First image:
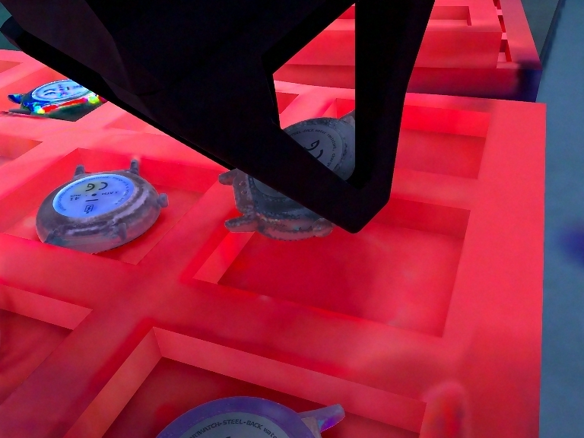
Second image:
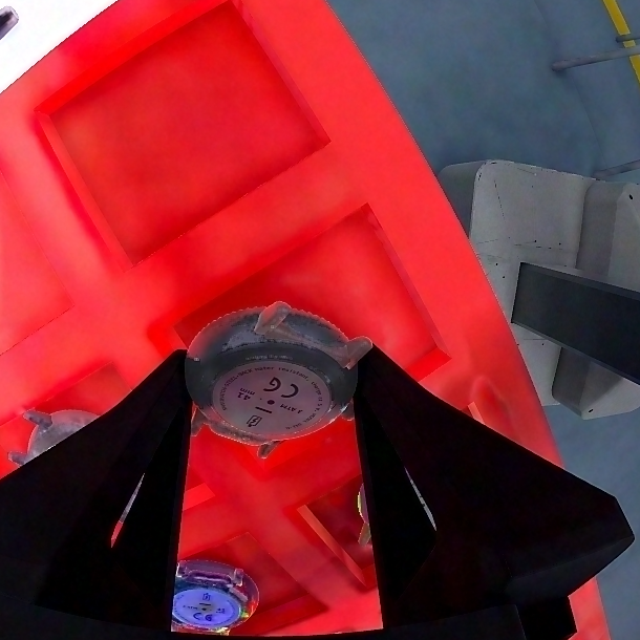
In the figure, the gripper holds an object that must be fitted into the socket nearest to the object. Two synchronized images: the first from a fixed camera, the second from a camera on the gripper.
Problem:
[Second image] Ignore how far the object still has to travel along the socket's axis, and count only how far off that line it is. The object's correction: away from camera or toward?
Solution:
Away from the camera.
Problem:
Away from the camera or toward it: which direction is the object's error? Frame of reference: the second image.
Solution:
Toward the camera.
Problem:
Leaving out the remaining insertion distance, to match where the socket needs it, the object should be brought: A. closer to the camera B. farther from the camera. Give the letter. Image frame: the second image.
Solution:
B
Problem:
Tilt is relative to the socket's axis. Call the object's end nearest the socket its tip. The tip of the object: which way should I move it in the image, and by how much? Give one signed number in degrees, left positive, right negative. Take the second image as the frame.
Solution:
9.2°
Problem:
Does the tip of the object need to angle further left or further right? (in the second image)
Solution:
Further left
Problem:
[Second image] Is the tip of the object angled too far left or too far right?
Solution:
Too far right
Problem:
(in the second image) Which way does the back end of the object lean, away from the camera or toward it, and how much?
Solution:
Away from the camera, 22.6 degrees.
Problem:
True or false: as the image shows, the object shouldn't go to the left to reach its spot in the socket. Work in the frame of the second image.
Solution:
True
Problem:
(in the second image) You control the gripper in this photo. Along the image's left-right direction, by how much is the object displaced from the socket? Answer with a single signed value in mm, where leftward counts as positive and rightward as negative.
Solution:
+12.3 mm
